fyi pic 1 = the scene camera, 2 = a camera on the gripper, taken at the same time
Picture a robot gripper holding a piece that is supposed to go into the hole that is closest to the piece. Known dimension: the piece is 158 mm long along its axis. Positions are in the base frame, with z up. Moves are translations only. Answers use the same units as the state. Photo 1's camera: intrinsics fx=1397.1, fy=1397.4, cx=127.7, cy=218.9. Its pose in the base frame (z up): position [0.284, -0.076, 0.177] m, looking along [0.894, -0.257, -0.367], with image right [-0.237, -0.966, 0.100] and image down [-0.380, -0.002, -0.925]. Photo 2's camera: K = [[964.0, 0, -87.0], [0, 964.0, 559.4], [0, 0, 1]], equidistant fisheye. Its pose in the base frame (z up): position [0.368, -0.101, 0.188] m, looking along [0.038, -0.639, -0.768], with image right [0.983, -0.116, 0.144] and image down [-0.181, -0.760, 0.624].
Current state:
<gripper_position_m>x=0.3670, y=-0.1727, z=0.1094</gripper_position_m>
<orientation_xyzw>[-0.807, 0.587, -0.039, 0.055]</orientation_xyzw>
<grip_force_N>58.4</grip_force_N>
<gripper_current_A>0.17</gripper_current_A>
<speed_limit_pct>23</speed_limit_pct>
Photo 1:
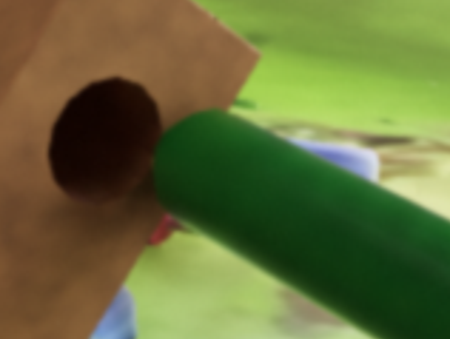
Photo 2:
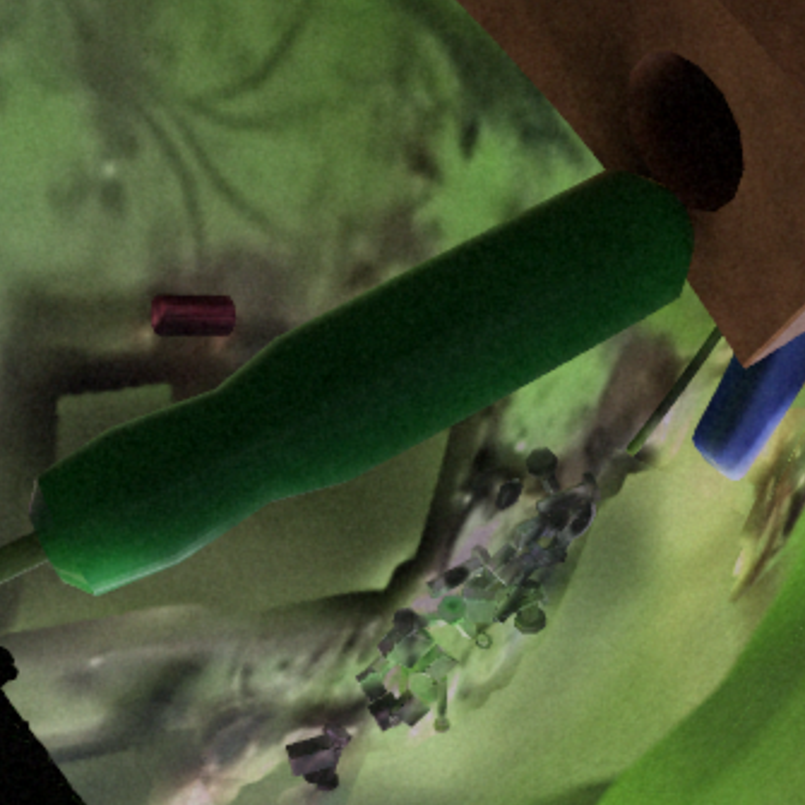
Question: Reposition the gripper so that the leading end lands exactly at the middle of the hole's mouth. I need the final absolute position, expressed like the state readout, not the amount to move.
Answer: x=0.3632, y=-0.1607, z=0.1123
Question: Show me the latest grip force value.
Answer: 58.4 N
